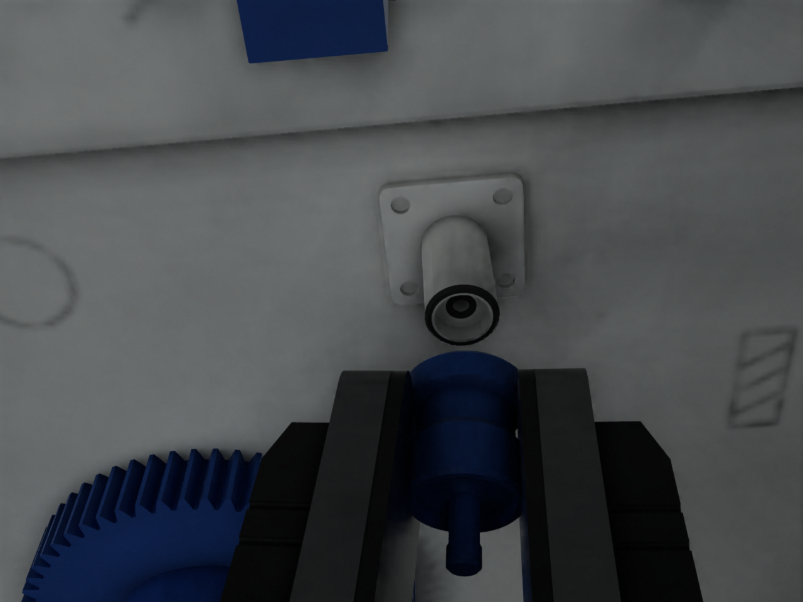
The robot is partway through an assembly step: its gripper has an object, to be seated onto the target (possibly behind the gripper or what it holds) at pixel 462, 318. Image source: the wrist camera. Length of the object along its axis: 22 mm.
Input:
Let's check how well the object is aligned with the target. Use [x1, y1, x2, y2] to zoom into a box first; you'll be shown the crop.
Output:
[370, 200, 750, 580]
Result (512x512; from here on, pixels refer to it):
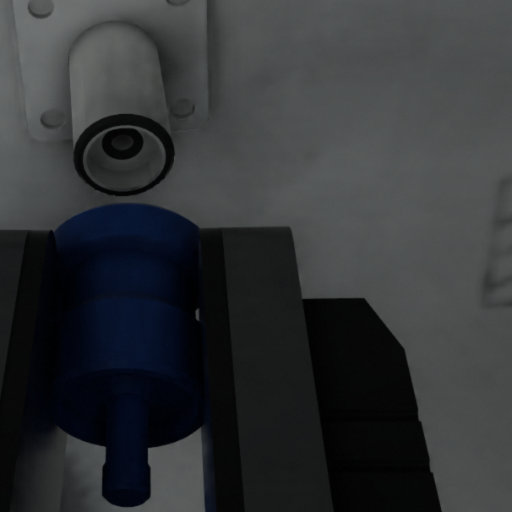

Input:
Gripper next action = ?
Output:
Swing the object's tail end 5 degrees right and 12 degrees to the near side, pivoting on its leading end. Shift the object 5.7 mm to the near side. Then guide it straight on.
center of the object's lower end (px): (129, 252)
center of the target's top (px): (124, 159)
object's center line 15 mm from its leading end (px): (127, 414)
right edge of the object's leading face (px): (213, 250)
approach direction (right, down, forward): [-0.01, -0.59, 0.81]
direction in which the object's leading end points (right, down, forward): [0.06, -0.74, 0.67]
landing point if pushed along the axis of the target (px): (125, 212)
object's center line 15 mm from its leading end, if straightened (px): (143, 388)
